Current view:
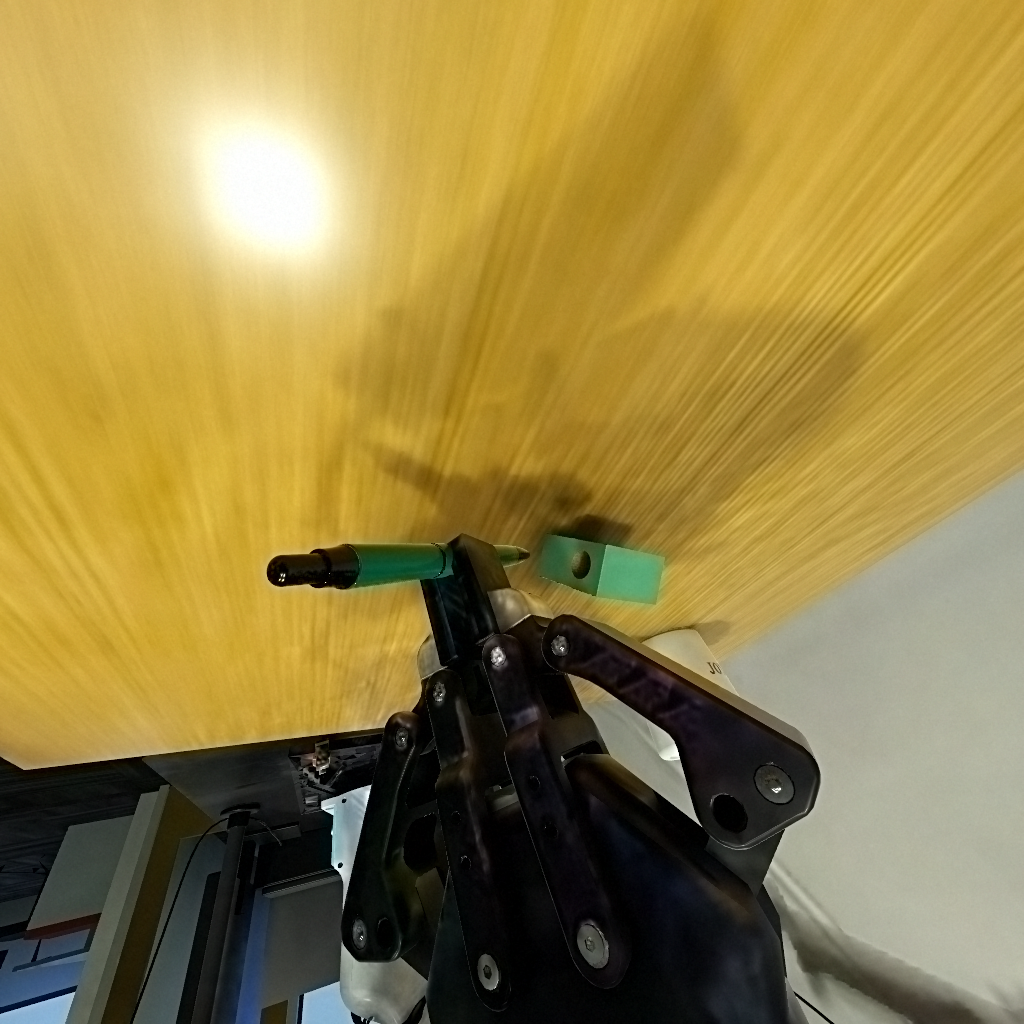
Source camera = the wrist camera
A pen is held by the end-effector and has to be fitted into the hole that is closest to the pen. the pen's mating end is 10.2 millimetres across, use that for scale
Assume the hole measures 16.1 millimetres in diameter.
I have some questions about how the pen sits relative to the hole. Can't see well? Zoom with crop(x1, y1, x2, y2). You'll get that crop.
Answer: crop(430, 480, 600, 650)
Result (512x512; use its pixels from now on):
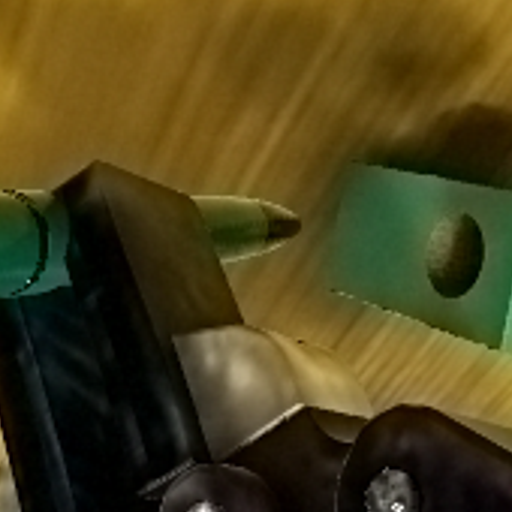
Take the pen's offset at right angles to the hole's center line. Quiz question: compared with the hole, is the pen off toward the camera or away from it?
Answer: Away from it
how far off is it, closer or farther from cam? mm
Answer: farther, 4.8 mm
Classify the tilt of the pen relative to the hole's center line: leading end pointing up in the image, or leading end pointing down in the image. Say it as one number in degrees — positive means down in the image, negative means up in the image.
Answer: -5
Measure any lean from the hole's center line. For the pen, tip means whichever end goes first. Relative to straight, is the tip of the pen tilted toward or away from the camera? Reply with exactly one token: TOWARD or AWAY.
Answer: AWAY
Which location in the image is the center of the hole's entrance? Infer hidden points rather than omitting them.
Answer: [454, 254]
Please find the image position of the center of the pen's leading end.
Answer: [293, 224]
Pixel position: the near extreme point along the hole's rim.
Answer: [483, 260]
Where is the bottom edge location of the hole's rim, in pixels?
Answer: [447, 298]
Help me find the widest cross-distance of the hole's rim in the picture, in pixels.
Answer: 87
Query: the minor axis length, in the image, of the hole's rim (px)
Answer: 57
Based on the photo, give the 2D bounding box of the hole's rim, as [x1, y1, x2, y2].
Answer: [426, 212, 484, 298]
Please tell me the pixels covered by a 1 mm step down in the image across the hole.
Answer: 5.4
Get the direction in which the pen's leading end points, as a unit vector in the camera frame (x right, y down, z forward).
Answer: [0.41, 0.07, 0.91]
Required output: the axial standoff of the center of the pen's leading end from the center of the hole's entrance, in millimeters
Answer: 33.0
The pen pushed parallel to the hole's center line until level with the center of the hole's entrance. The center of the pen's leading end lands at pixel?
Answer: [438, 250]
